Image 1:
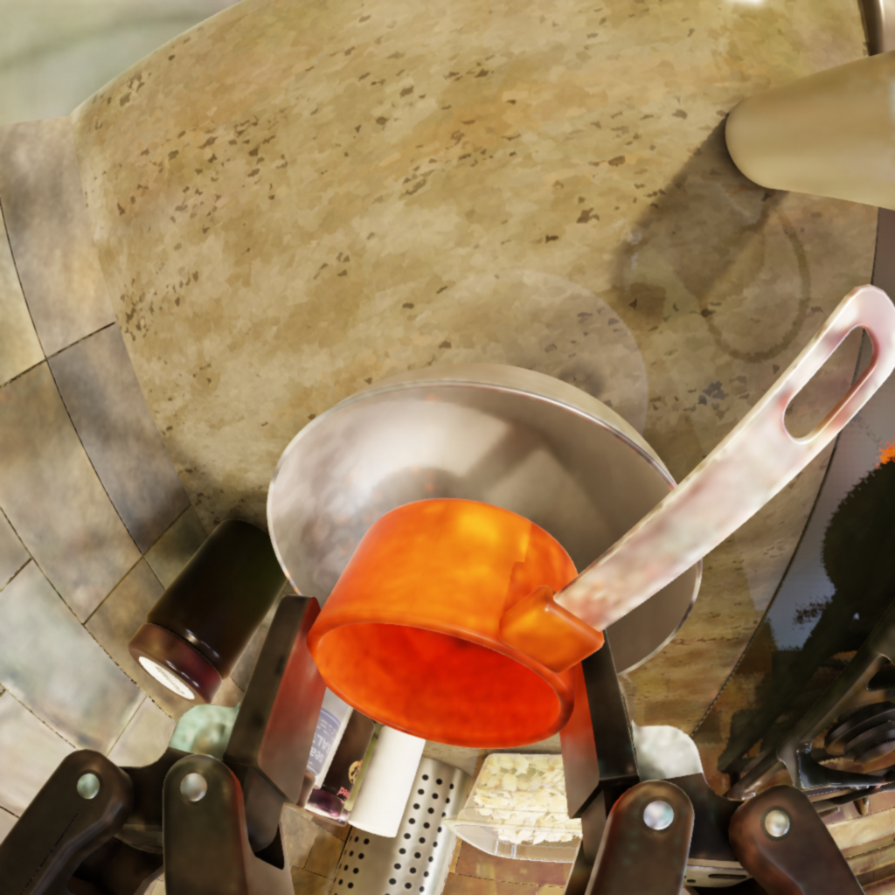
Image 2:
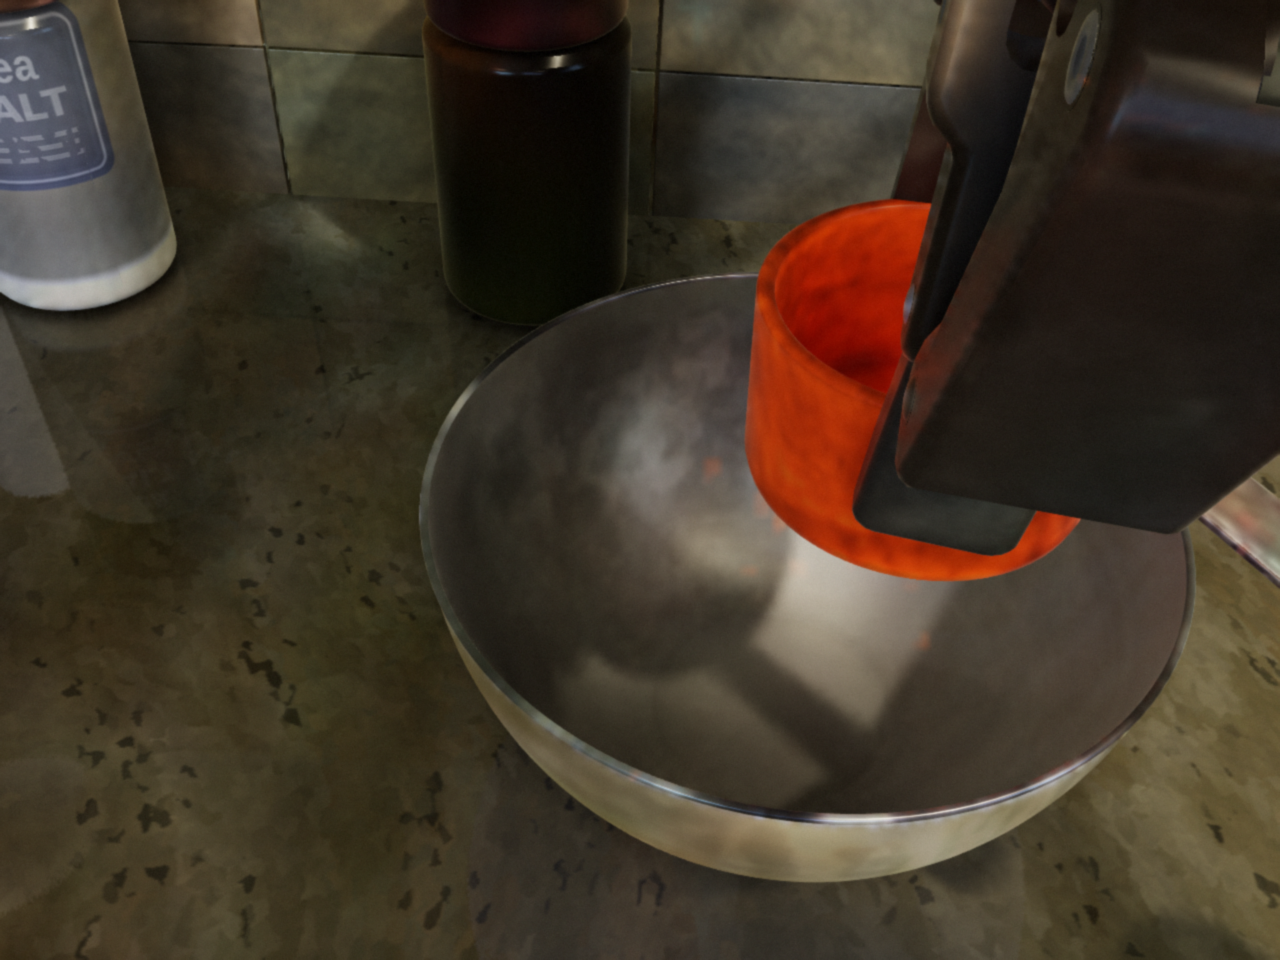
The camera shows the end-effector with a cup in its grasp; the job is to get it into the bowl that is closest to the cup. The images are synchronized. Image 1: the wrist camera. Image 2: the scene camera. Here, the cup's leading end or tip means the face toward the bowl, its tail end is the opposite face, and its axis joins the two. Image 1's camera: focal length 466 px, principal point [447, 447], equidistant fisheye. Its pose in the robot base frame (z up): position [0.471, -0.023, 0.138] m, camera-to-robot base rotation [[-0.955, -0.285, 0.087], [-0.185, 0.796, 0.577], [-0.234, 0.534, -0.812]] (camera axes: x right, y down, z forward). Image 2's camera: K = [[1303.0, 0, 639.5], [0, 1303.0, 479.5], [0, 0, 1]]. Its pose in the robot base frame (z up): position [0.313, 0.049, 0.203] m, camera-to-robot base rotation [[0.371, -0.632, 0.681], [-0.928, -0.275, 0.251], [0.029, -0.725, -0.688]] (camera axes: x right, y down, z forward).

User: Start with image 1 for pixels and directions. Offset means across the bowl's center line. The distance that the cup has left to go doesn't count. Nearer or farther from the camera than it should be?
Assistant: nearer

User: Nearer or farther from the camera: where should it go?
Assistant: farther

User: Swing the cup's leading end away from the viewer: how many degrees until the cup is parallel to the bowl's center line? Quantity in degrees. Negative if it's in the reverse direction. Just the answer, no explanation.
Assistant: 1

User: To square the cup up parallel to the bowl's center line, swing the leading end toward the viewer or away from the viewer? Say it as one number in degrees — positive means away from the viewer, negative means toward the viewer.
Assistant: 1
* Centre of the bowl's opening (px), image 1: [469, 591]
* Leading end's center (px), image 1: [469, 577]
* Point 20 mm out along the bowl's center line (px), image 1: [453, 652]
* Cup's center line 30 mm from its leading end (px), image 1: [435, 689]
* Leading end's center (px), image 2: [911, 468]
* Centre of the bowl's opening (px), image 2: [802, 488]
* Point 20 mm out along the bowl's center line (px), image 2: [817, 392]
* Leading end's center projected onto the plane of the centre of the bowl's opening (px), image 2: [902, 507]
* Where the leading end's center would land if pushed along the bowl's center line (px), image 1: [476, 551]
